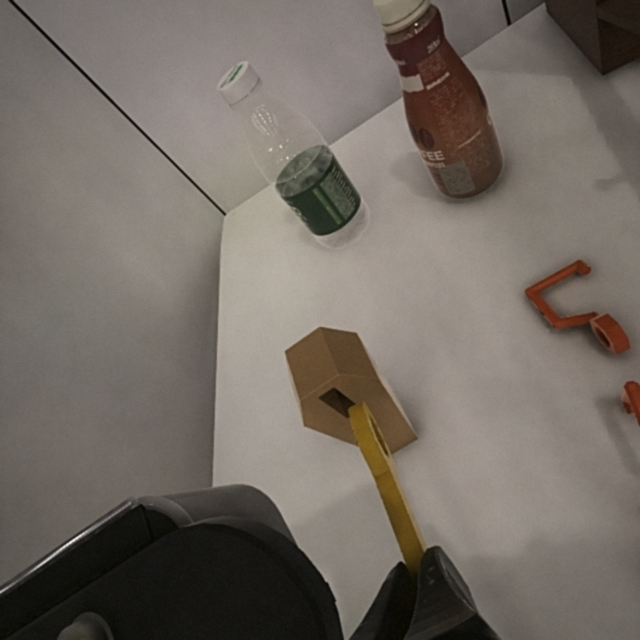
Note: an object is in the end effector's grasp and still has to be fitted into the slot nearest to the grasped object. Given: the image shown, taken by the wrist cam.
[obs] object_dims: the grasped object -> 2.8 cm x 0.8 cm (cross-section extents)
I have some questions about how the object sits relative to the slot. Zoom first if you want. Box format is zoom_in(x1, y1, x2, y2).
zoom_in(220, 250, 570, 600)
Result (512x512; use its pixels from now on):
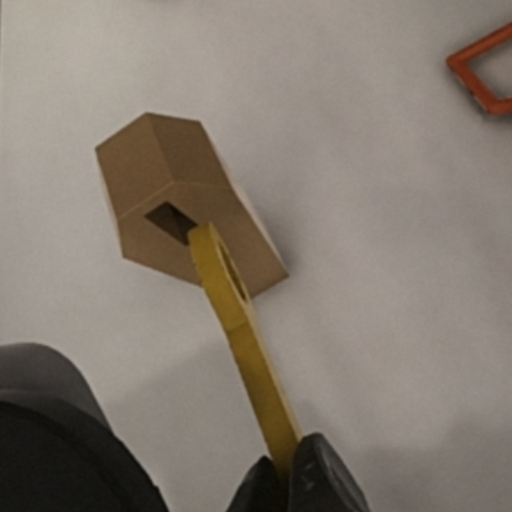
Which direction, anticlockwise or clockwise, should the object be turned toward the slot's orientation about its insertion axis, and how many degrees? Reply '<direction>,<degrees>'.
anticlockwise,9
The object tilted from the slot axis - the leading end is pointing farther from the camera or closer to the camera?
farther
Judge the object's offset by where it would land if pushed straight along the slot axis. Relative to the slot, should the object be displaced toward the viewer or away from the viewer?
Away from the viewer
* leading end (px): (202, 229)
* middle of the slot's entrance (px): (176, 224)
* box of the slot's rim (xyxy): [142, 200, 208, 246]
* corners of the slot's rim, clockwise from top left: (142, 216), (166, 200), (208, 232), (185, 246)
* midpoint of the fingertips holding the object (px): (304, 478)
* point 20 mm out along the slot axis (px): (194, 270)
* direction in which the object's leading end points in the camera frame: [-0.24, -0.64, 0.73]
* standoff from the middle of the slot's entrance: 10.6 mm
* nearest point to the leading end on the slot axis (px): (185, 248)
